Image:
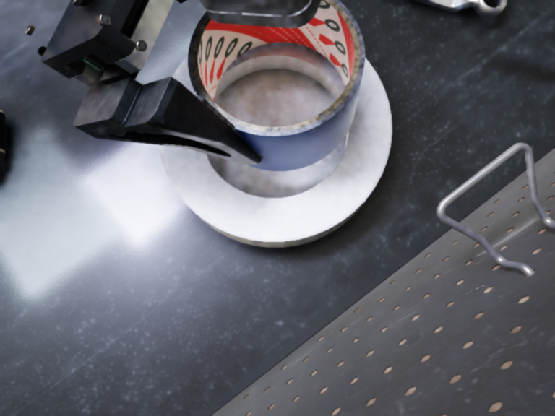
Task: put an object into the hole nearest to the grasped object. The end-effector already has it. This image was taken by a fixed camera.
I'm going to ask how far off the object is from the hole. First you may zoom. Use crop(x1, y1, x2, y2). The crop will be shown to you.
crop(130, 0, 450, 320)
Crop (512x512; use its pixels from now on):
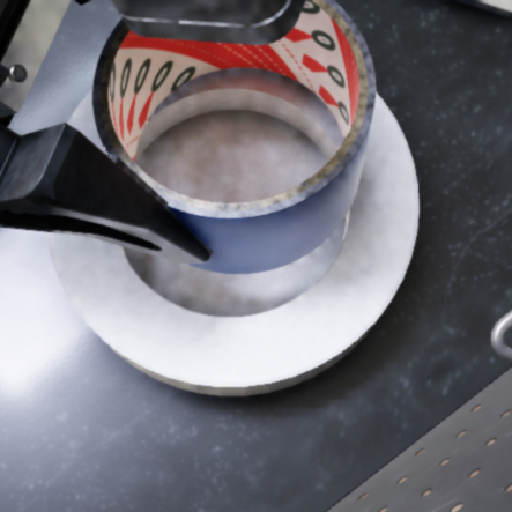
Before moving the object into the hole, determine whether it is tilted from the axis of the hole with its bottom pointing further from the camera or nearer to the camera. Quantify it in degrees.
5° nearer
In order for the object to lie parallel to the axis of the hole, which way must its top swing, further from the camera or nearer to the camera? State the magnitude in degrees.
5° nearer
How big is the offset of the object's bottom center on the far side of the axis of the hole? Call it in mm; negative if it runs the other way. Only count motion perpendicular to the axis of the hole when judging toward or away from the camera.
12
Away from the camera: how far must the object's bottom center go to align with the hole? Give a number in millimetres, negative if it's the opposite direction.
-12
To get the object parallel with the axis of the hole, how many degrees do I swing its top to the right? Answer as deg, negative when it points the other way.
1
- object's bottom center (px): [240, 161]
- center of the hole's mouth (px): [230, 199]
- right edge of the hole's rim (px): [349, 190]
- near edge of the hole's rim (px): [239, 316]
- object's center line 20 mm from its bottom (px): [237, 133]
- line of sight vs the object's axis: 27°
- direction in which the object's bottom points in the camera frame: [0.05, 0.26, 0.96]
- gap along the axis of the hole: 6 mm
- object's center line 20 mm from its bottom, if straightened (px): [238, 137]
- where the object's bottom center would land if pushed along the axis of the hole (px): [240, 167]
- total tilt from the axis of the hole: 5°
